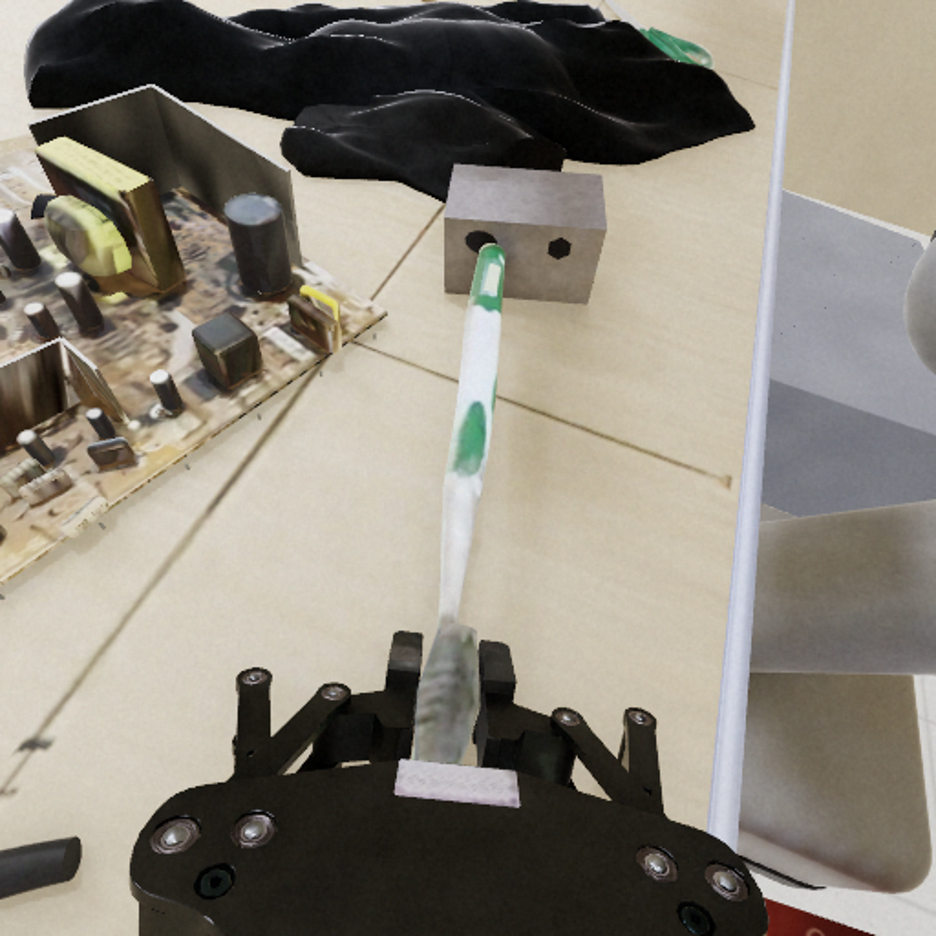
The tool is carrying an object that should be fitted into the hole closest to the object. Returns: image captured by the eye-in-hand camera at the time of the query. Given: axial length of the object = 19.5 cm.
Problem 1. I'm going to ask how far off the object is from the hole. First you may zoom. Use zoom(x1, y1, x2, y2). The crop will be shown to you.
zoom(410, 150, 600, 340)
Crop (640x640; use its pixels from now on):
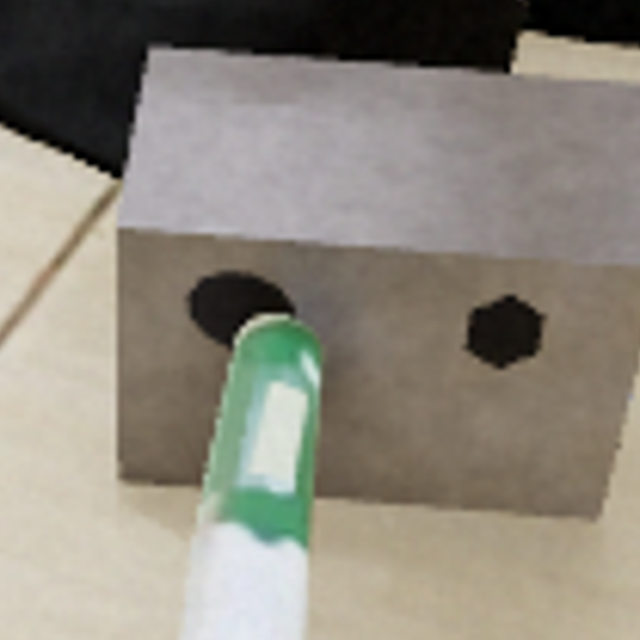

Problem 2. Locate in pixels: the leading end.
[280, 346]

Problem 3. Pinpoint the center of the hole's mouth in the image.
[242, 312]

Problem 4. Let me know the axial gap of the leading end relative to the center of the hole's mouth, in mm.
3

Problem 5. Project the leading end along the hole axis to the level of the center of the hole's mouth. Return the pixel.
[281, 331]

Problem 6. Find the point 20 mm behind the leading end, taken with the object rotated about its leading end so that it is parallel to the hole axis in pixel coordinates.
[270, 448]

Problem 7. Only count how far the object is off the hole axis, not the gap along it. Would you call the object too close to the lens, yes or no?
No

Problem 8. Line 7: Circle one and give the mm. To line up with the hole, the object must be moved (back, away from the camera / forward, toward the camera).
Forward, toward the camera, 2 mm

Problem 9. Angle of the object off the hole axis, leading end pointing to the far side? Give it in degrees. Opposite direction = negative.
-1

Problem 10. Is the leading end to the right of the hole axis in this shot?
Yes
